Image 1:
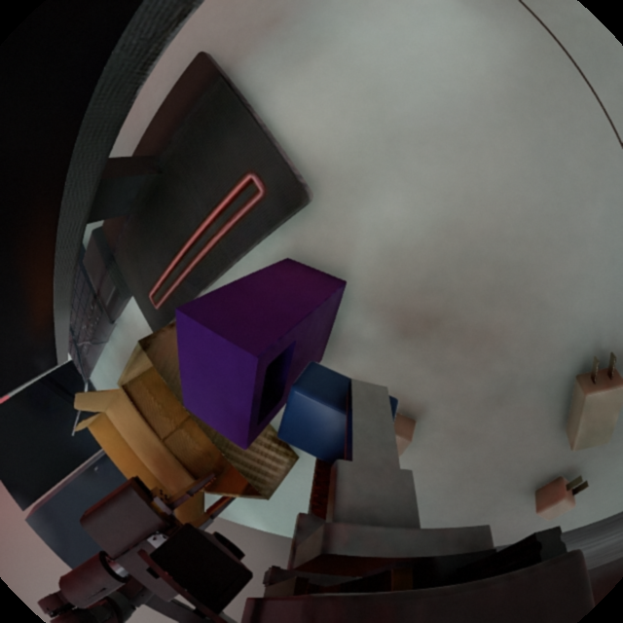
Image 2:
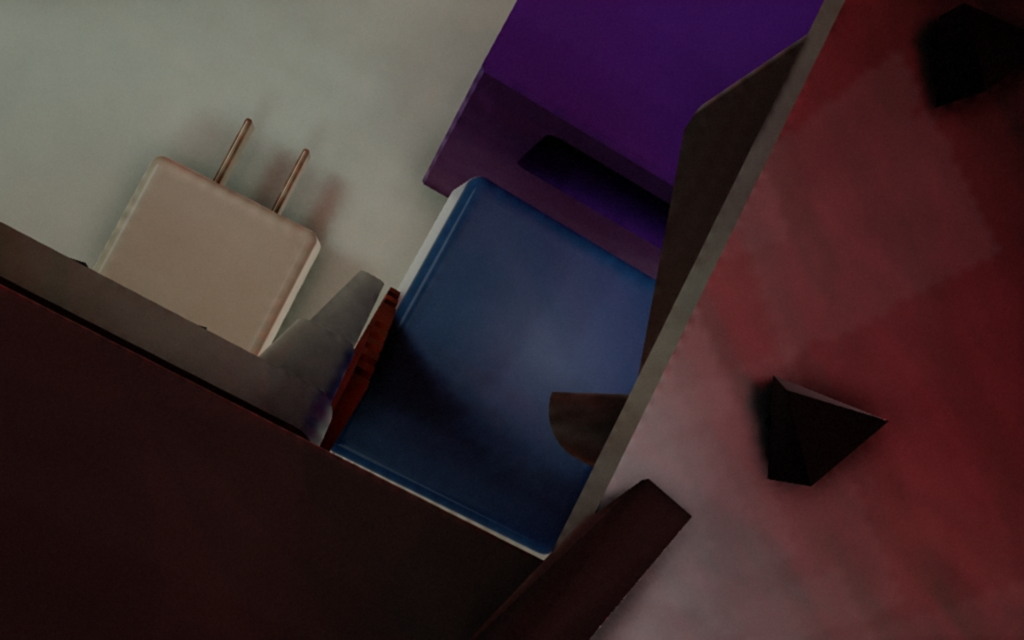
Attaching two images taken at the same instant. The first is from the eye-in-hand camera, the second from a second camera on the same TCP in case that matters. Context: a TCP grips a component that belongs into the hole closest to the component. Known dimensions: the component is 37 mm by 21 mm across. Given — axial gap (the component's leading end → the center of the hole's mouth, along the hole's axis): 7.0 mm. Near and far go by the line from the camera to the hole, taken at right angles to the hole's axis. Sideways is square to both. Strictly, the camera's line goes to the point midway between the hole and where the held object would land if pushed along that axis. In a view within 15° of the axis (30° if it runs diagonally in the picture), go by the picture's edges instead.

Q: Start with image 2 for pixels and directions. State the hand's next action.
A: Swing the component's rear end 3° closer to the camera, pivoting on its leading end. Turn it 2° counterclockwise, as seen from its rear end. Move the component 7.9 mm right and 1.8 mm closer to the camera. Then guide it straight in.
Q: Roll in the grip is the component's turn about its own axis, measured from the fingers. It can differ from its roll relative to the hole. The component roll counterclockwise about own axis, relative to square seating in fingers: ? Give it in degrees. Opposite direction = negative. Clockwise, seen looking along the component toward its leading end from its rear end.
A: -2
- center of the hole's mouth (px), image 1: (275, 385)
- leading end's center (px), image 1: (290, 399)
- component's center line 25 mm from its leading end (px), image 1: (340, 423)
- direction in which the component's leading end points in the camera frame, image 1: [-0.89, -0.39, 0.23]
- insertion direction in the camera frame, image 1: [-0.87, -0.40, 0.28]
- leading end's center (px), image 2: (572, 233)
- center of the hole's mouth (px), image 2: (641, 215)
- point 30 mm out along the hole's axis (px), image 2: (550, 391)
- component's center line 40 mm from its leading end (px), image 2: (445, 463)
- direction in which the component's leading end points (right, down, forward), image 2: [0.48, -0.87, 0.03]
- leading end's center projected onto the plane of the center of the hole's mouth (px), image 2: (593, 194)
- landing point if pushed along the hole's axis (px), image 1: (277, 391)
